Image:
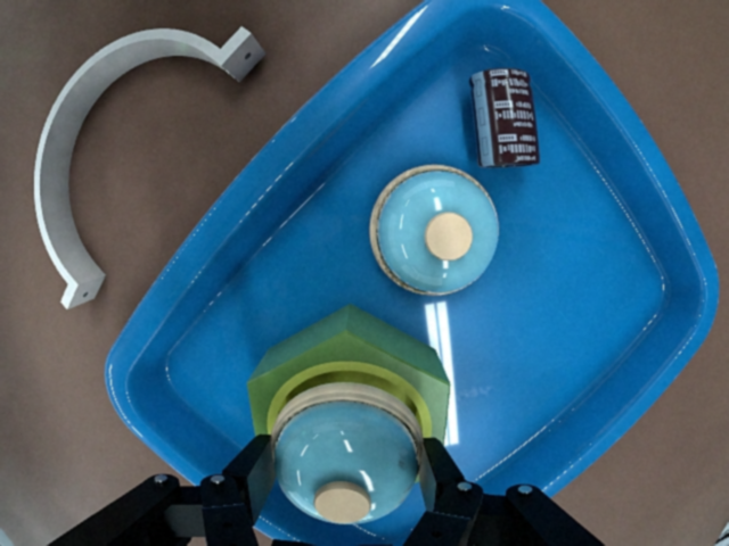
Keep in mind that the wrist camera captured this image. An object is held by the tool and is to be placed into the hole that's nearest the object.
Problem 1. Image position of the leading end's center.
[347, 445]
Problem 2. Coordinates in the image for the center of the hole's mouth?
[348, 434]
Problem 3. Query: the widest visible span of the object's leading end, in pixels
148 px
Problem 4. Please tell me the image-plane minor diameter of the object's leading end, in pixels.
114 px
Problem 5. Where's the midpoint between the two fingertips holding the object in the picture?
[347, 455]
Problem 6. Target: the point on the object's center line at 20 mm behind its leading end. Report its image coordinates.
[344, 474]
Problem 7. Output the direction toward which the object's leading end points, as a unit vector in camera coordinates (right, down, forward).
[0.01, -0.19, 0.98]
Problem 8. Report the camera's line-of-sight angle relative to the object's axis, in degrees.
38°
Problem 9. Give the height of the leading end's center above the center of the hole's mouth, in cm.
1.41 cm
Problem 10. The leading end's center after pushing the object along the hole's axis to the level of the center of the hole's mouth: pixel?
[348, 427]
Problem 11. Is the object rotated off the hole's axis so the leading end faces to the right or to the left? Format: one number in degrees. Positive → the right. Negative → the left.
0
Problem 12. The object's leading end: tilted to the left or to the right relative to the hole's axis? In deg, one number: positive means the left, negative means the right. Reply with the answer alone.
0
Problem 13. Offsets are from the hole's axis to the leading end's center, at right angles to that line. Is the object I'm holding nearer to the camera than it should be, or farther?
It's nearer than it should be.
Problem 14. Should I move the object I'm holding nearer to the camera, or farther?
I should move it farther.
